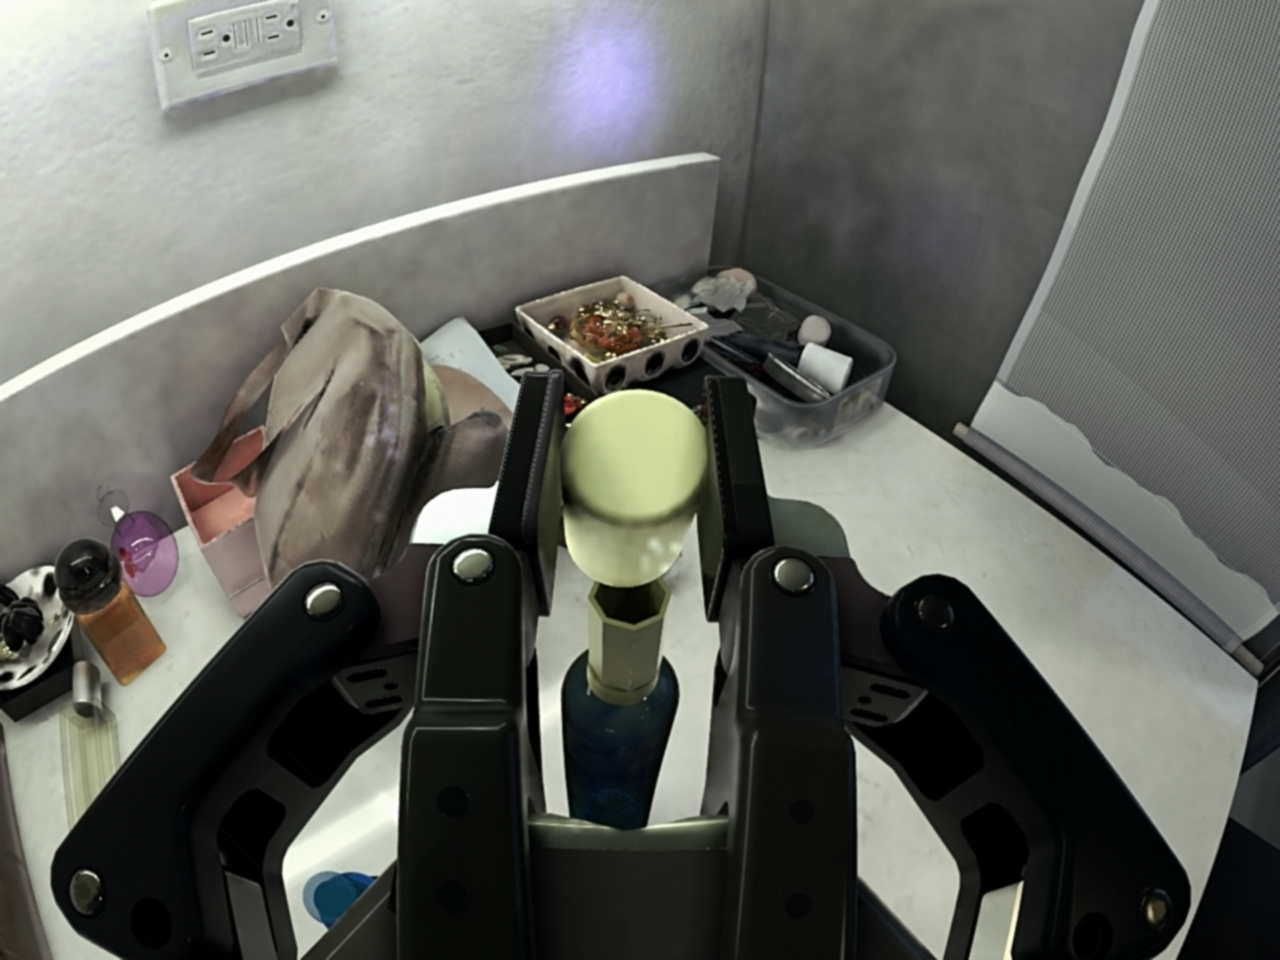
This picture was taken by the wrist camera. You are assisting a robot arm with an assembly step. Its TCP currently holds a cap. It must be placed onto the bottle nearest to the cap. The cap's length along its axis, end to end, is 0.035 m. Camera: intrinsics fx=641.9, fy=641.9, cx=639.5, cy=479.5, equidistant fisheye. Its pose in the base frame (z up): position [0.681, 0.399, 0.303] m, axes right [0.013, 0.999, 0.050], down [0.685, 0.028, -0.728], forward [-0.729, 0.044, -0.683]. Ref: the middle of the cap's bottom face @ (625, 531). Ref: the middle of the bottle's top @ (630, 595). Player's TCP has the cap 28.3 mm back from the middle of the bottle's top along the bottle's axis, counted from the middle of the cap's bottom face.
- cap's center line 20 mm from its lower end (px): (628, 492)
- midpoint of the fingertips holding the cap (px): (633, 413)
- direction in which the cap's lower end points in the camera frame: [-0.05, 0.42, 0.90]
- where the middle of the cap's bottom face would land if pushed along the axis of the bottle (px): (621, 609)
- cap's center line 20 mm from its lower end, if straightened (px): (629, 459)
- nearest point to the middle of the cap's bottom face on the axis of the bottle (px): (635, 515)
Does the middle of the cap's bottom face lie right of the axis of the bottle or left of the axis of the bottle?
left
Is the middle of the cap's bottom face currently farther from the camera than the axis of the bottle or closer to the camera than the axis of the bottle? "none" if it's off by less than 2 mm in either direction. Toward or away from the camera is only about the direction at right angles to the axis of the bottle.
closer
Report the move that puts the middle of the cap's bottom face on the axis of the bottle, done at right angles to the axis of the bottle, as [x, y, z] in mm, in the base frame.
[-4.5, 2.2, 0.0]
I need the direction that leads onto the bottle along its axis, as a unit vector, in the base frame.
[0.00, 0.00, -1.00]
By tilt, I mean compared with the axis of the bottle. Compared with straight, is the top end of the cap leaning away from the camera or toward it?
Toward
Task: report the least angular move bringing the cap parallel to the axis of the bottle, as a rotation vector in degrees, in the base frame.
[0, -22, 0]
